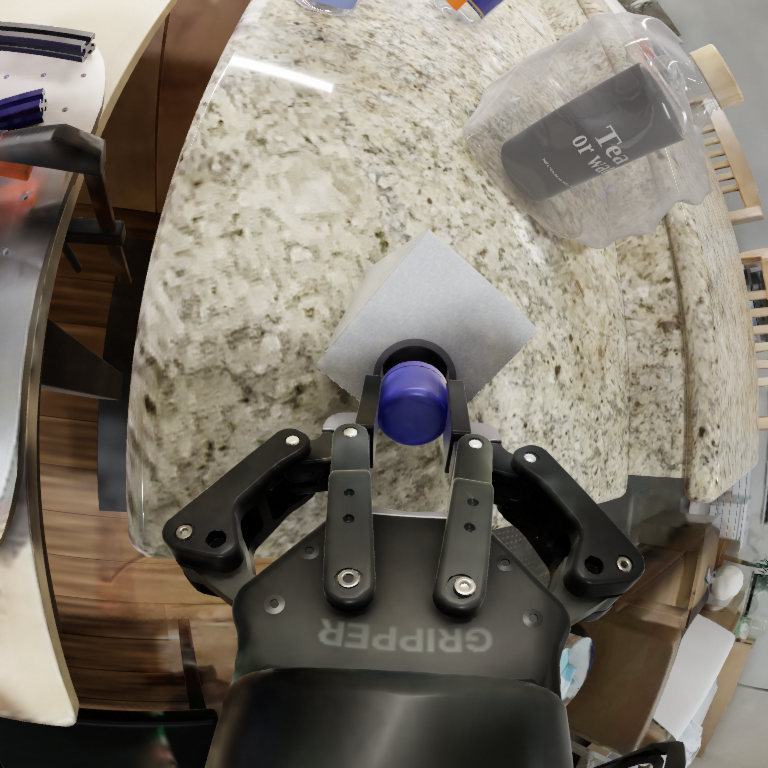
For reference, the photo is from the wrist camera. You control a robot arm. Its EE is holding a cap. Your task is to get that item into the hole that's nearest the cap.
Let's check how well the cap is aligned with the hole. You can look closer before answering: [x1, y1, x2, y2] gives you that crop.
[360, 310, 500, 450]
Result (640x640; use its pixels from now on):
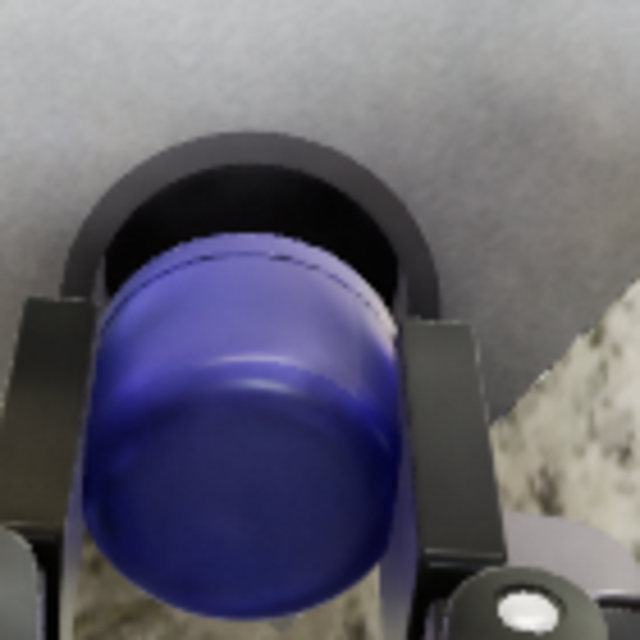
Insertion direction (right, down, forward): [0.08, -0.37, 0.92]
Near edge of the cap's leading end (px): (250, 231)
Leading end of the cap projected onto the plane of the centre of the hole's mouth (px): (247, 345)
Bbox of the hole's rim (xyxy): [93, 164, 407, 458]
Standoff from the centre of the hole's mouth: 0.6 cm
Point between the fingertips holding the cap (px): (246, 393)
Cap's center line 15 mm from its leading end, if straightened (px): (245, 431)
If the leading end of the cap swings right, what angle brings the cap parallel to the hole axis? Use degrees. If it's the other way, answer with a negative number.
-0.2
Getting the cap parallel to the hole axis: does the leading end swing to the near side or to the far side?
Far side
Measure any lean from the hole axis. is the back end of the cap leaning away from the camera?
yes
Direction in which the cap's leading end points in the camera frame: [0.08, -0.52, 0.85]
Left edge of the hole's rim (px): (92, 311)
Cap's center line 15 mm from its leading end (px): (243, 455)
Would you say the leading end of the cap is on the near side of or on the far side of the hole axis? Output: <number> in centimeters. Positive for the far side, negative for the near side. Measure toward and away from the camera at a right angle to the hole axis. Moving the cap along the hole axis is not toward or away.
0.3
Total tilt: 9.6°
